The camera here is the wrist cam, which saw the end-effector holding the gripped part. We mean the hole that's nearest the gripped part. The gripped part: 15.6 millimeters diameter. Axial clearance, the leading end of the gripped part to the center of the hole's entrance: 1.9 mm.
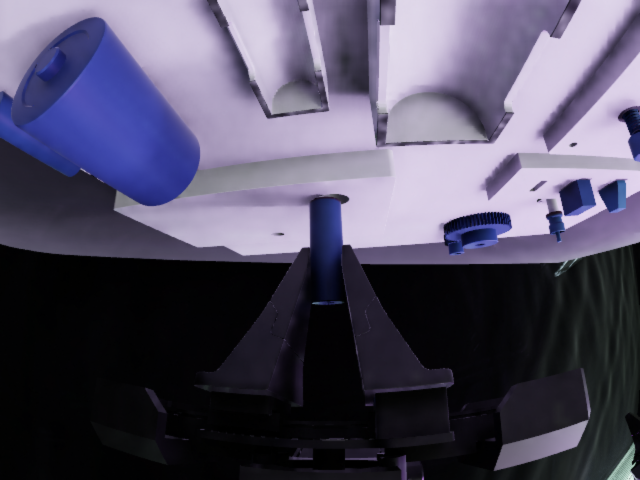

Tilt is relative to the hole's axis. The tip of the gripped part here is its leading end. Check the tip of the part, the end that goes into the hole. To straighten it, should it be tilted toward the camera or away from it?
Toward the camera
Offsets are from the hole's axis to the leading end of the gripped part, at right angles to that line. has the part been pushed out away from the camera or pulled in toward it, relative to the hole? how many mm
pulled in toward the camera, 2.6 mm
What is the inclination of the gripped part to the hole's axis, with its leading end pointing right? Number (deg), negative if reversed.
1
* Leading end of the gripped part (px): (325, 202)
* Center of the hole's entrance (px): (332, 200)
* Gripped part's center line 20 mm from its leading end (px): (326, 241)
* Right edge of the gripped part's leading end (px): (340, 201)
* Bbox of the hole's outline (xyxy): [315, 194, 349, 205]
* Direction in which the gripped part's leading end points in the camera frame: [-0.03, -0.96, 0.29]
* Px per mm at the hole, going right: 2.0
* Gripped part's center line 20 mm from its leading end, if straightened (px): (326, 242)
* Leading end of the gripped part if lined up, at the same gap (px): (332, 203)
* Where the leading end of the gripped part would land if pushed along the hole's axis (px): (324, 198)
